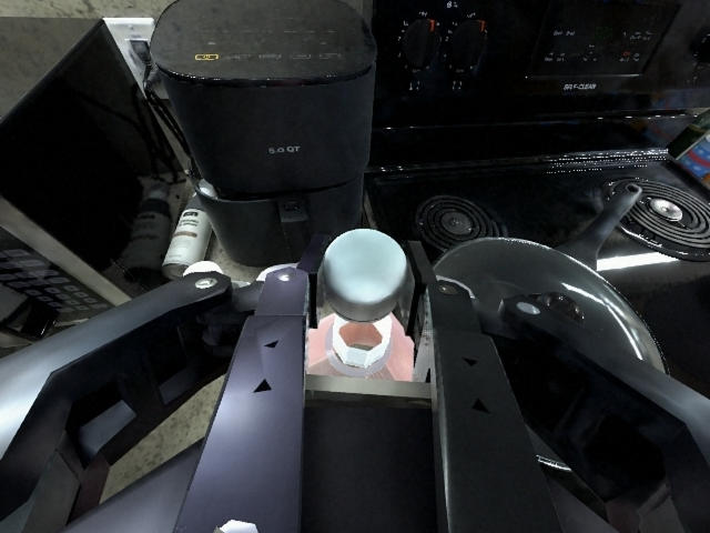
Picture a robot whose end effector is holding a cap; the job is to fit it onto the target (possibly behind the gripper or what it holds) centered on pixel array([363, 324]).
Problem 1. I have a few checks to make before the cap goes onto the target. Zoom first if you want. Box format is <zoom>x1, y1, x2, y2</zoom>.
<zoom>260, 210, 440, 390</zoom>
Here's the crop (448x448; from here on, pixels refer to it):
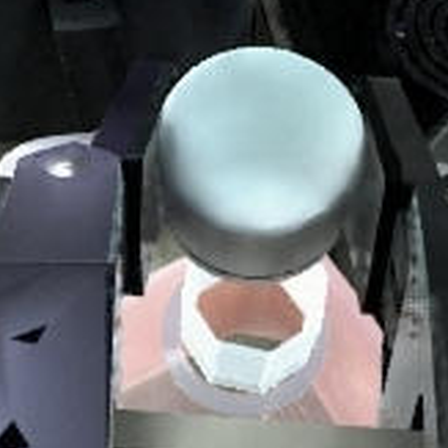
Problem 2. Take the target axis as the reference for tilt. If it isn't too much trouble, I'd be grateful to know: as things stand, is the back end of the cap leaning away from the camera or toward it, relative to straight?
Toward
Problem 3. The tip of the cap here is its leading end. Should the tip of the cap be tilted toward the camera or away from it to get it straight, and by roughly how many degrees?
Toward the camera, 10°
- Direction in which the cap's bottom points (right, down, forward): [-0.02, 0.42, 0.91]
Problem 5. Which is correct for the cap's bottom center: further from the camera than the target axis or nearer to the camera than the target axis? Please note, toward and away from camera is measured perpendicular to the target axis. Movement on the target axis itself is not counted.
Further
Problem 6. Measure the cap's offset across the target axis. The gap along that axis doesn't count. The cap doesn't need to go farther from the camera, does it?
No, it doesn't.
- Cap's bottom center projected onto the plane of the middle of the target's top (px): [250, 226]
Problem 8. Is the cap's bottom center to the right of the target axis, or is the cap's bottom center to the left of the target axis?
Left
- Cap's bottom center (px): [255, 194]
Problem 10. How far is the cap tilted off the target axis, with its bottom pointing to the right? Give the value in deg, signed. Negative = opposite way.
0
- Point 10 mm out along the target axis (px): [261, 260]
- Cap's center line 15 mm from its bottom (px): [259, 159]
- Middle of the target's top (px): [256, 284]
